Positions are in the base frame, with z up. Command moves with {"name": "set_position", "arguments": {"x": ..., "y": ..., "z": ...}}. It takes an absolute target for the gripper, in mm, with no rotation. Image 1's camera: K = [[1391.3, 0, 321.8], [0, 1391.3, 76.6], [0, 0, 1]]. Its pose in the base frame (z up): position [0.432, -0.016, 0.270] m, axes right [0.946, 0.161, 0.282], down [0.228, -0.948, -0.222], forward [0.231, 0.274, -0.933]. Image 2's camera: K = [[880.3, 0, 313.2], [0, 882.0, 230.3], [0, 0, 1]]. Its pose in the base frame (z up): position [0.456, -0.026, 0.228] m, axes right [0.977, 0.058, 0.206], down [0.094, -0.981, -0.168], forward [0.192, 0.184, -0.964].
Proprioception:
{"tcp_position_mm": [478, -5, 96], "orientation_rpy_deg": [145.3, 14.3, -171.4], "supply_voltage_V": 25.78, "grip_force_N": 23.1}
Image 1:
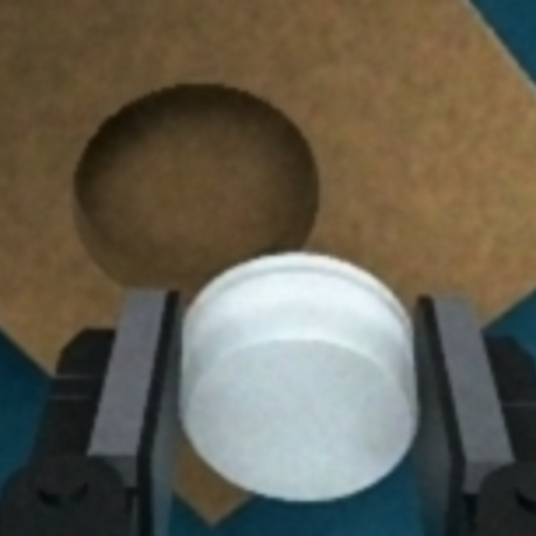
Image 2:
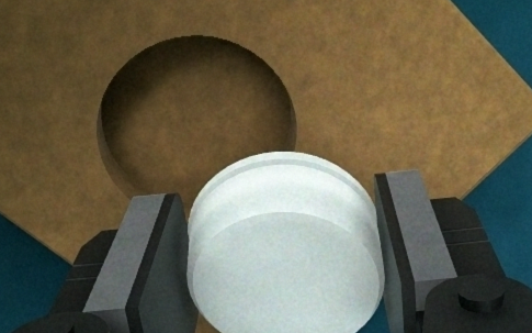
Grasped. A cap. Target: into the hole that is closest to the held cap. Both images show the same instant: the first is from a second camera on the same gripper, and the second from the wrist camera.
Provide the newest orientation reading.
[145.3, 14.3, -171.4]
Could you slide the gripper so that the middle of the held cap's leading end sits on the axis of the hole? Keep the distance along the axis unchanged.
{"name": "set_position", "arguments": {"x": 464, "y": 1, "z": 100}}
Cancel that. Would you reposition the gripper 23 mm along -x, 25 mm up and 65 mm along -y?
{"name": "set_position", "arguments": {"x": 455, "y": -70, "z": 121}}
